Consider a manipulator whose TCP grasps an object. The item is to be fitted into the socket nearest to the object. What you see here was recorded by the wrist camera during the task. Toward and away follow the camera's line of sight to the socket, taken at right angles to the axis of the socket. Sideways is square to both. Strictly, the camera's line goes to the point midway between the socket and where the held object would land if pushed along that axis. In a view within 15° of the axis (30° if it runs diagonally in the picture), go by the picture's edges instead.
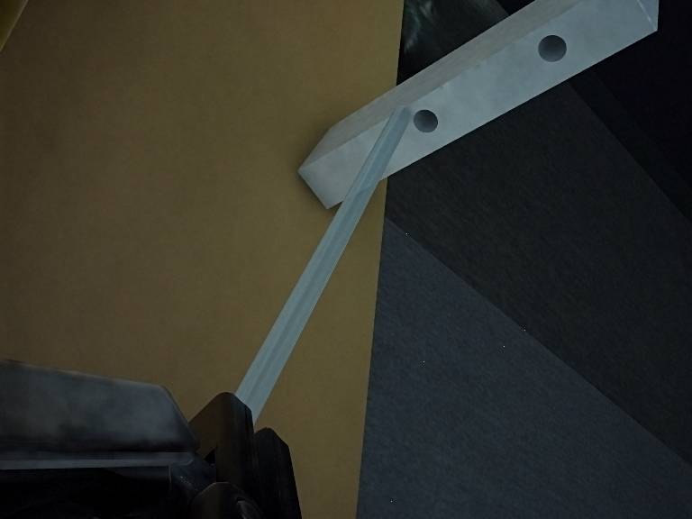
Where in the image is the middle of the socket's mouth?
[425, 121]

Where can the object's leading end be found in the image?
[402, 114]

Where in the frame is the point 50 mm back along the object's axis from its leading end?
[360, 192]

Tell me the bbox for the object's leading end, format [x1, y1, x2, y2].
[393, 105, 411, 122]

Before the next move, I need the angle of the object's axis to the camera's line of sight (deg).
29 deg

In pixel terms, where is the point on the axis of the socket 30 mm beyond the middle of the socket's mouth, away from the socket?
[401, 164]

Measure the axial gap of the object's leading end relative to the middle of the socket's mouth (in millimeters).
0.2 mm

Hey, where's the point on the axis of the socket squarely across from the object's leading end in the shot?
[425, 121]

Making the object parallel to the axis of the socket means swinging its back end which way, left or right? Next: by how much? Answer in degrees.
Left, 2 deg

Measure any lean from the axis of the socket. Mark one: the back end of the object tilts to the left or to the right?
right

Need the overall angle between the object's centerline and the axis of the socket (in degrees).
2 deg
